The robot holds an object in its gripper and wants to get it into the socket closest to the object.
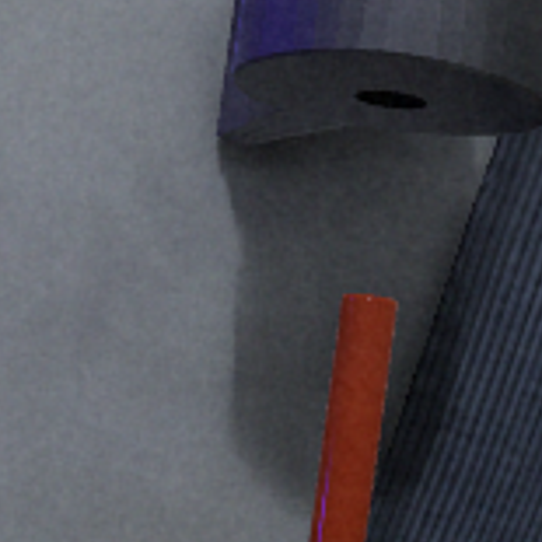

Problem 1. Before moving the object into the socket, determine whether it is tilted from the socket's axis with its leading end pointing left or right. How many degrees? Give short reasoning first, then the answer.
Leading end at (369, 298)
20 mm back along its center line: (352, 429)
If it were straight, that would be at (353, 428)
The difference has a component of 1.5 px left
At about 6.59 px/mm, that's 1.5 / 6.59 = 0.2 mm
Its back end leans asin(0.2 / 20) = 1° that way, so its leading end points right
Final answer: Right, 1°
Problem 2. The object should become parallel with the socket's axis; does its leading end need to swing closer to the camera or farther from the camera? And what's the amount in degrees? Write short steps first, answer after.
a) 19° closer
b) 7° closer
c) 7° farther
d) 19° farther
If it were straight, the object would be seen about 90° from end-on
It's seen about 83° from end-on
Its back end leans 90 - 83 = 7° closer to the camera, so its leading end points farther from the camera
Final answer: b
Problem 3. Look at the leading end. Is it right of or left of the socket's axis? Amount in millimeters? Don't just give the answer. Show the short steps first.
Leading end at (369, 298), socket at (391, 100)
Gap along the axis ≈ 31.4 mm
Pushed straight in, it lands at (394, 96)
Its miss has a component of 2.8 px right
Scale that way ≈ 6.61 px/mm
Offset = 2.8 / 6.61 = 0.4 mm
Final answer: Right, 0.4 mm
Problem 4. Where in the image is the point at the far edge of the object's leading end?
(369, 302)
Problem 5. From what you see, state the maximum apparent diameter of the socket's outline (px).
73 px
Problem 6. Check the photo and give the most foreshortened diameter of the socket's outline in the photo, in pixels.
16 px
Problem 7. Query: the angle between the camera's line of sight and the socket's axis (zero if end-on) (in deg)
77°
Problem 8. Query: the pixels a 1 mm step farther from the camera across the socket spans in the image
1.5
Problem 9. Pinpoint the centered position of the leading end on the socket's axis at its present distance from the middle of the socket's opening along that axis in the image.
(367, 298)
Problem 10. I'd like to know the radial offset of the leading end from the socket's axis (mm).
2.5 mm
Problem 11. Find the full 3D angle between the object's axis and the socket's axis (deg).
8°
